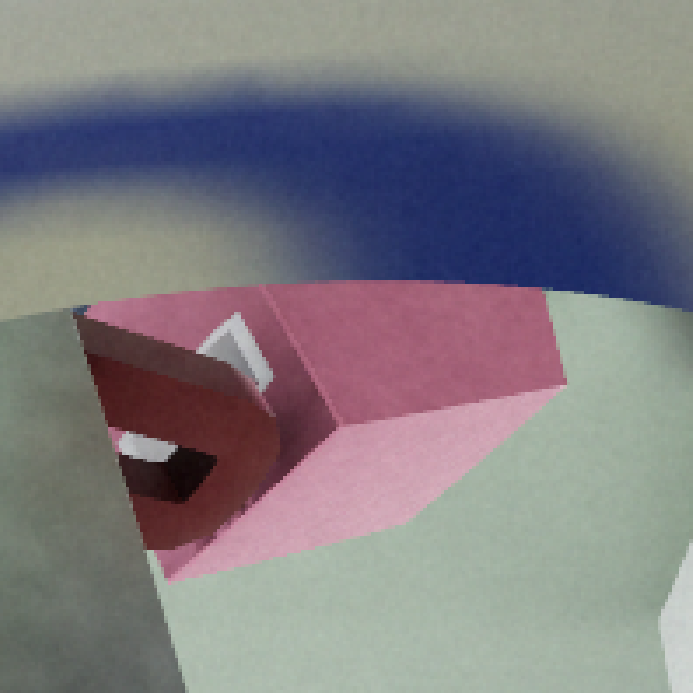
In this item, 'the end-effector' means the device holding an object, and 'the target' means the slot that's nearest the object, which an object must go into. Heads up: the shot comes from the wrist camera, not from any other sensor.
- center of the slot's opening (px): [191, 412]
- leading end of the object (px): [242, 473]
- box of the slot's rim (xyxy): [128, 325, 261, 492]
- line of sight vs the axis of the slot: 47°
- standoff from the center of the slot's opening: 4 mm
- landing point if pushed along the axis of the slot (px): [264, 469]
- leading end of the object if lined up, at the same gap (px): [168, 415]
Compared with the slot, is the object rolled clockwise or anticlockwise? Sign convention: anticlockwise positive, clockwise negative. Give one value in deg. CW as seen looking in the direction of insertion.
+15
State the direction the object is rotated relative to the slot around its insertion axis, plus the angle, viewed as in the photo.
counterclockwise, 15°
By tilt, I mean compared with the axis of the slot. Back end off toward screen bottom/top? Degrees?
Toward screen top, 18°
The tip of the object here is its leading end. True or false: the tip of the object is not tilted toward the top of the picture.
True
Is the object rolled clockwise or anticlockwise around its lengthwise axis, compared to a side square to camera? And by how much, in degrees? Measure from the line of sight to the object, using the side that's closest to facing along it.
34° clockwise
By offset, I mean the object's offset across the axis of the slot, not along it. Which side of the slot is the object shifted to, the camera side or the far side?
The camera side, 12 mm.
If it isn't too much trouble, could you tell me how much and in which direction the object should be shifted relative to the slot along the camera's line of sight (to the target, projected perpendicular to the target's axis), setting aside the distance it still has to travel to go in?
12 mm away from the camera
